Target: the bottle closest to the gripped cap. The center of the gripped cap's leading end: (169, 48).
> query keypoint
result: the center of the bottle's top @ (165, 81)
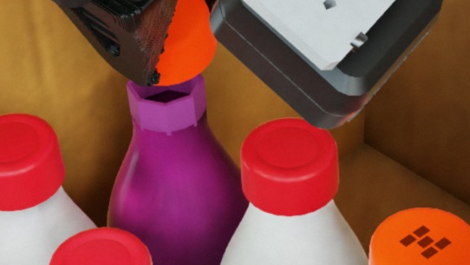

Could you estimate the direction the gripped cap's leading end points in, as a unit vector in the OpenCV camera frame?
[0.15, 0.58, 0.80]
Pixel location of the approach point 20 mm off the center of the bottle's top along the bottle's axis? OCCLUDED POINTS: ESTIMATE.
(158, 30)
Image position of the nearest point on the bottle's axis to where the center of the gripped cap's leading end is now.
(161, 49)
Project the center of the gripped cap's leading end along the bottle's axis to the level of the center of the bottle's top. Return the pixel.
(173, 80)
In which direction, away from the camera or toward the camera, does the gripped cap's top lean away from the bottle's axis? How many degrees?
12° toward
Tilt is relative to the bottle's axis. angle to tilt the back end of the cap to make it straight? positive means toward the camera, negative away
-12°
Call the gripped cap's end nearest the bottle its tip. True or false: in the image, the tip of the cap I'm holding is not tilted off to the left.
True
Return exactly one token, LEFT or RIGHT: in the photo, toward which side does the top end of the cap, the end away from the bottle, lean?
LEFT
